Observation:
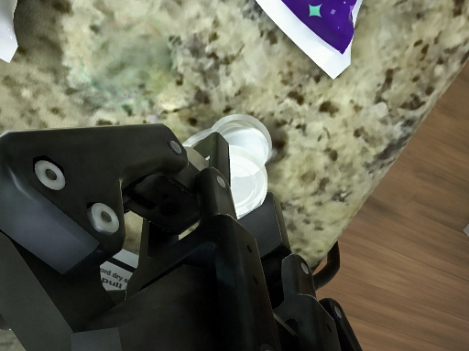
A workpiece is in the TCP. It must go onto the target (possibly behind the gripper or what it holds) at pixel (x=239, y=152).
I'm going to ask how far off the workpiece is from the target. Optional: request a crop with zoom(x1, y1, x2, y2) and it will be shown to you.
zoom(160, 80, 300, 220)
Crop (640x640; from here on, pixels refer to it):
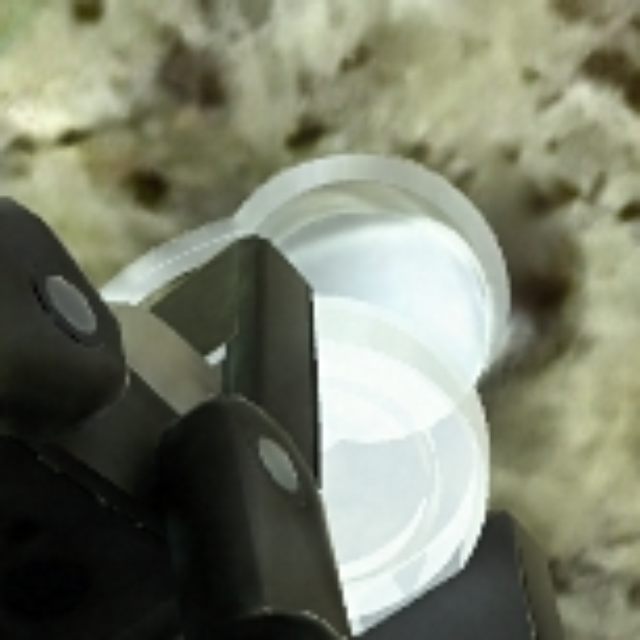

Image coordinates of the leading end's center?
(313, 452)

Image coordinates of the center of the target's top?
(363, 330)

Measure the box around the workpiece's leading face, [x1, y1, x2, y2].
[138, 294, 488, 595]

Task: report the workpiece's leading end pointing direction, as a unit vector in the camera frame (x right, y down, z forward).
[0.02, -0.51, 0.86]

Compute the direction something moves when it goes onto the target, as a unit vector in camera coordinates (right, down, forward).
[-0.05, -0.47, 0.88]

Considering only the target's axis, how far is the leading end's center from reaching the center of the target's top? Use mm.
22 mm

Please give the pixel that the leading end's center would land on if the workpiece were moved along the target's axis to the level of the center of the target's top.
(305, 348)

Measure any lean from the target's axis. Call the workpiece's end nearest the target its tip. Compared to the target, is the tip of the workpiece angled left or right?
Right.

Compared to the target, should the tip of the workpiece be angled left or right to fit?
Left.

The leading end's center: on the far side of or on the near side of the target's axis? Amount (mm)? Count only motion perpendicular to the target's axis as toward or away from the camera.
Far side, 1 mm

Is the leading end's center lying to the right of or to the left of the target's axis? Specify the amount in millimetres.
Left, 6 mm

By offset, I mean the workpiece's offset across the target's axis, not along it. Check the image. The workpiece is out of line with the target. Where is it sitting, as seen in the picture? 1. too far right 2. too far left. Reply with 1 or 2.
2
